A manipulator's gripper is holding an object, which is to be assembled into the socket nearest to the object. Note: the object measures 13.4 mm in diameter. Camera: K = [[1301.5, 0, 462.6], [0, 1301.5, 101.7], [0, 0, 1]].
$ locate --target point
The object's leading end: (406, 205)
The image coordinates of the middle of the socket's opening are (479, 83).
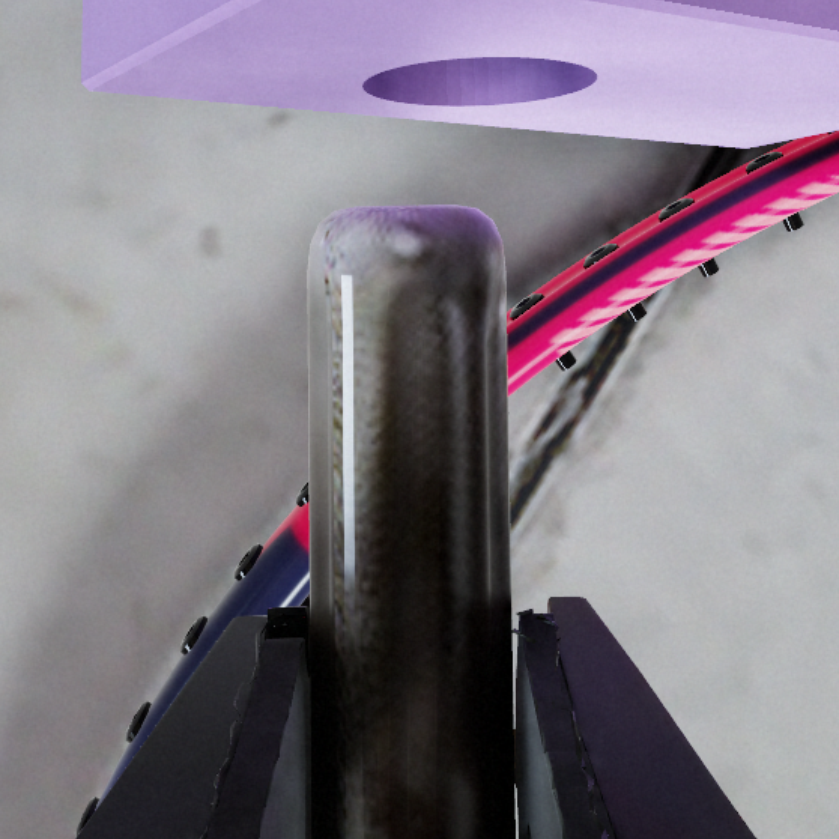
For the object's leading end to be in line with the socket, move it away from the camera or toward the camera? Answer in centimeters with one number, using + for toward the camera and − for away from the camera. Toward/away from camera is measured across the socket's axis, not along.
-0.47
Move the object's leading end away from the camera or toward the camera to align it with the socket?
away
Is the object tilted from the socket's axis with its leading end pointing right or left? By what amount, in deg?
1° right
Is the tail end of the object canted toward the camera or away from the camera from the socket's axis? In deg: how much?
7° away
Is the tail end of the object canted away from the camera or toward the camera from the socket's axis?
away
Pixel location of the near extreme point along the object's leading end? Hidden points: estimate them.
(402, 206)
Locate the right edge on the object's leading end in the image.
(495, 204)
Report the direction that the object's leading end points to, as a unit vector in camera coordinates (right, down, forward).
[-0.02, -1.00, 0.07]
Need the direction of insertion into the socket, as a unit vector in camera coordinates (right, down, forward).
[-0.04, -0.98, 0.19]
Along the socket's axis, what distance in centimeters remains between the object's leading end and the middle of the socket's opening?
0.93 cm
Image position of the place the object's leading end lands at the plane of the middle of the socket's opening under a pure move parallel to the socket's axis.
(402, 72)
